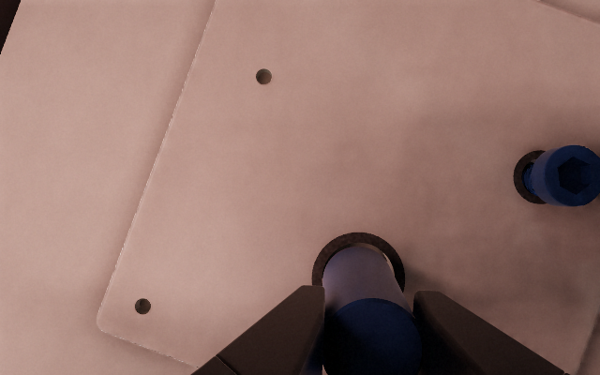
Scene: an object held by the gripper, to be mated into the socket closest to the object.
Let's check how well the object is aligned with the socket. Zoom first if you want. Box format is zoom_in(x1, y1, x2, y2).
zoom_in(270, 190, 450, 370)
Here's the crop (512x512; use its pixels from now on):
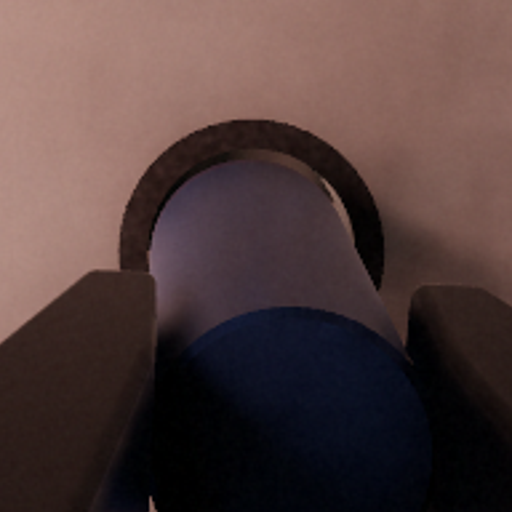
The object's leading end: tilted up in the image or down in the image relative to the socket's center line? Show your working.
Leading end at x=249, y=255
30 mm back along its center line: x=272, y=356
If it were straight, that would be at x=286, y=316
The difference has a component of 40.5 px down in the image
At about 15.61 px/mm, that's 40.5 / 15.61 = 2.6 mm
Its back end leans asin(2.6 / 30) = 5° that way, so its leading end points up in the image
Final answer: up
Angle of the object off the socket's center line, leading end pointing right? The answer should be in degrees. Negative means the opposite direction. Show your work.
Leading end at x=249, y=255
30 mm back along its center line: x=272, y=356
If it were straight, that would be at x=286, y=316
The difference has a component of 14.0 px left
At about 15.58 px/mm, that's 14.0 / 15.58 = 0.9 mm
Its back end leans asin(0.9 / 30) = 2° that way, so its leading end points right
Final answer: 2
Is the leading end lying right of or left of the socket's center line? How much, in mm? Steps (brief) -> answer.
Leading end at x=249, y=255, socket at x=251, y=252
Gap along the axis ≈ 3.2 mm
Pushed straight in, it lands at x=245, y=250
Its miss has a component of 5.6 px left
Scale that way ≈ 12.08 px/mm
Offset = 5.6 / 12.08 = 0.5 mm
Final answer: left, 0.5 mm
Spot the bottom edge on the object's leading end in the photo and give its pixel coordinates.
x=248, y=353
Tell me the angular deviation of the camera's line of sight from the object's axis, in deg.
13°
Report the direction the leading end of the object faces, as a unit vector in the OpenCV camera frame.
[0.04, -0.07, 1.00]
